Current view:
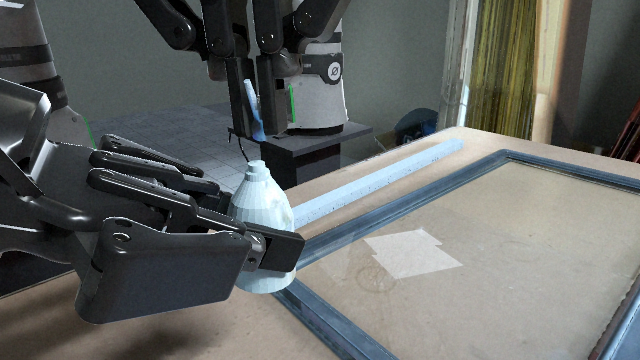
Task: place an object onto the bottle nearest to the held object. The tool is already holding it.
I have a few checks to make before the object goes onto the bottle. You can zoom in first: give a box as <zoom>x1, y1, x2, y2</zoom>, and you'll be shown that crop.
<zoom>190, 50, 330, 190</zoom>
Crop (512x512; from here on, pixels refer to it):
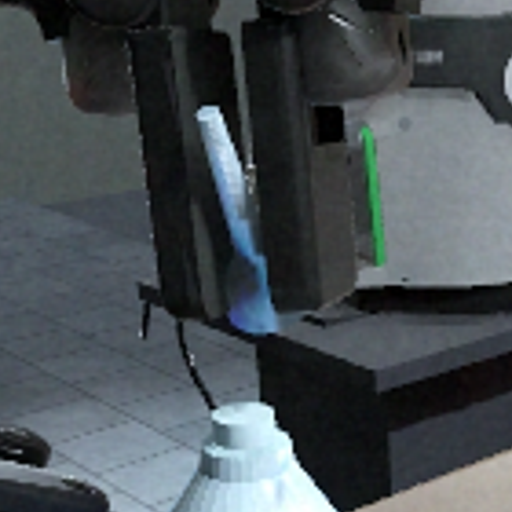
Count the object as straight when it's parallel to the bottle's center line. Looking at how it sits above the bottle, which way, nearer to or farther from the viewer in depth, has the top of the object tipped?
Toward the viewer
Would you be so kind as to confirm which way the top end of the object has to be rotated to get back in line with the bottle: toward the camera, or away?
Away
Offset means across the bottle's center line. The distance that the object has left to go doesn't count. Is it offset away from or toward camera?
Away
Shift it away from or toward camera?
Toward
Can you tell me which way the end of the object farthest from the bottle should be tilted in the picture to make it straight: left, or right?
Right
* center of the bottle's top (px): (243, 413)
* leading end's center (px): (271, 303)
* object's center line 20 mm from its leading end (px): (233, 188)
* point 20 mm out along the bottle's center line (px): (231, 279)
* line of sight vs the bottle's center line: 69°
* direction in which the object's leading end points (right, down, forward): [0.14, 0.67, 0.73]
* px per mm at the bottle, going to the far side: 2.4
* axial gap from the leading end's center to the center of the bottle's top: 15.0 mm
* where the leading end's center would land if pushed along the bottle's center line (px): (278, 401)
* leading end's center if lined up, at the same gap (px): (234, 314)
